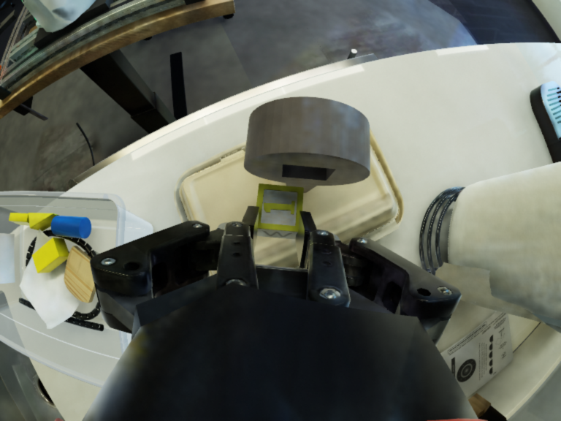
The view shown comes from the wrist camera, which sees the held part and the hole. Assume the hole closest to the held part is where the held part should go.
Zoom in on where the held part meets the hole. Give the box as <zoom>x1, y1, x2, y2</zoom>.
<zoom>160, 120, 350, 310</zoom>
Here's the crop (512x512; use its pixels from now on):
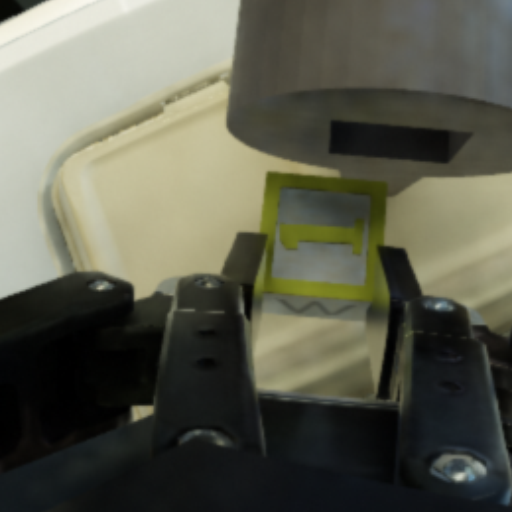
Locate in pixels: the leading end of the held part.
x=324, y=197
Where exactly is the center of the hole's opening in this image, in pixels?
x=395, y=143
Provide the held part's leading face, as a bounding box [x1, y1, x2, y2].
[266, 171, 387, 219]
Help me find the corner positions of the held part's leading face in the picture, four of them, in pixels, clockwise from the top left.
x=266, y=171, x=387, y=182, x=374, y=219, x=271, y=210
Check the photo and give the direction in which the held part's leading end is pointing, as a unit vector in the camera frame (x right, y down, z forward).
[0.08, -0.96, 0.26]
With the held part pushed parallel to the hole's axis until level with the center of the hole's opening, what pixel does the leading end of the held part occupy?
x=328, y=152
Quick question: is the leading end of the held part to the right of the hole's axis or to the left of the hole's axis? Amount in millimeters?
16.5 mm left
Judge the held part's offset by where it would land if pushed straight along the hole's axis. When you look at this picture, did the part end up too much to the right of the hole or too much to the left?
left
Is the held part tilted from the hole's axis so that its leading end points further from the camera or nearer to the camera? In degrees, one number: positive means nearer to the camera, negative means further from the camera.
-10
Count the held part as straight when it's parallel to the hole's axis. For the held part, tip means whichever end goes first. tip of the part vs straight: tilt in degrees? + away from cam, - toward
+10°
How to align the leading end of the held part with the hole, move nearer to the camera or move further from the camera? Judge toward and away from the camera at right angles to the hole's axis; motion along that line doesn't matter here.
Nearer
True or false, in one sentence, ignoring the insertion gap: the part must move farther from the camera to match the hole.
False, it must not move farther from the camera.
